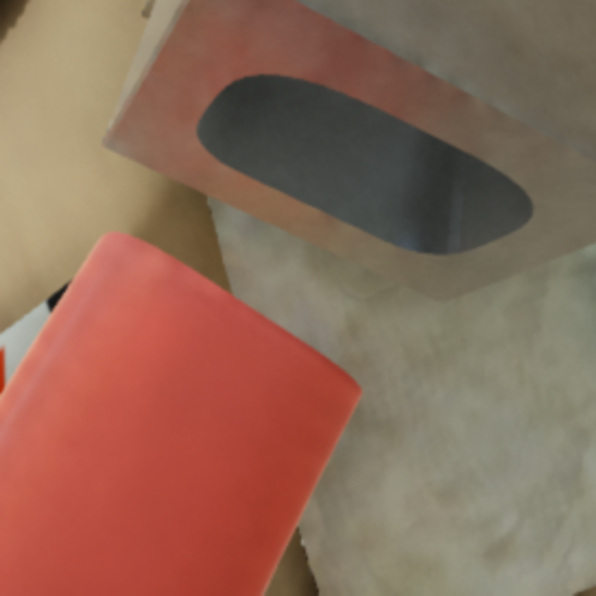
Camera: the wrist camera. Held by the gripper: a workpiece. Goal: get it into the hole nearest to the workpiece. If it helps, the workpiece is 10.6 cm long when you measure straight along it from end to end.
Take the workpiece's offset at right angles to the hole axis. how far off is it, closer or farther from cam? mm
farther, 14 mm

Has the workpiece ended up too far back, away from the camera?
Yes

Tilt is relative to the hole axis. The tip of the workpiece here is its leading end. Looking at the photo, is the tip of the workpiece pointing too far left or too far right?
It's pointing too far right.

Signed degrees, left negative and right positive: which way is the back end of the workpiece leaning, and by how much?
-14°

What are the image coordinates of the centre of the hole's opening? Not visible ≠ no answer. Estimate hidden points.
(362, 172)

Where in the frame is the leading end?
(226, 318)

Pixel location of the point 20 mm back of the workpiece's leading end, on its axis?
(156, 443)

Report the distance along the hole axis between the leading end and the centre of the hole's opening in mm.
17 mm

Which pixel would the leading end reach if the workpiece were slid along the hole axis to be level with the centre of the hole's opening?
(249, 217)

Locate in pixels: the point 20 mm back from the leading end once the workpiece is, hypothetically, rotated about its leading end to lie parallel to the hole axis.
(193, 457)
